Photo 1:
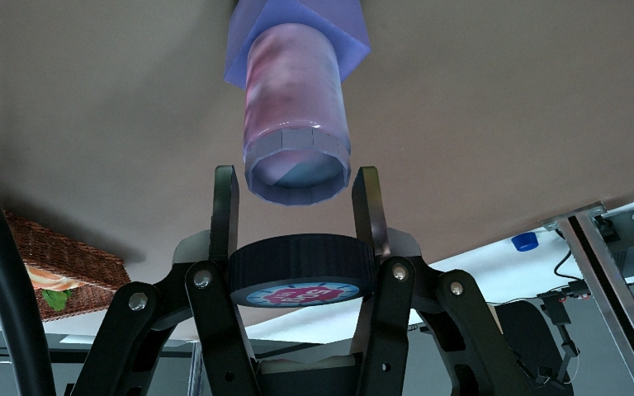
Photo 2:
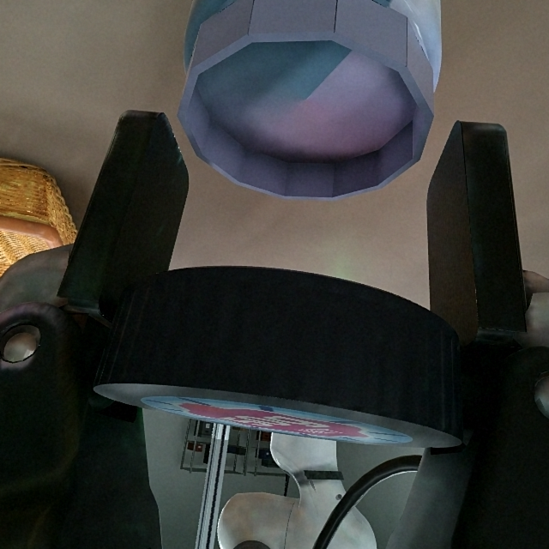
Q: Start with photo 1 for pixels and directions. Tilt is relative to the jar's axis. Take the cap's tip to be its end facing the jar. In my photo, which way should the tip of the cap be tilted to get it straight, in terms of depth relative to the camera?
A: Away from the camera
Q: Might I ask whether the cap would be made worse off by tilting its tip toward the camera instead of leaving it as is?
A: Yes
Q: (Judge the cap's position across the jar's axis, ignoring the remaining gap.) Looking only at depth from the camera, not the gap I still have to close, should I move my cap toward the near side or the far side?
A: Toward the far side.
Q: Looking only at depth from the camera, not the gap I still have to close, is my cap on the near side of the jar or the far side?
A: It's on the near side.
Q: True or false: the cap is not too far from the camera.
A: True
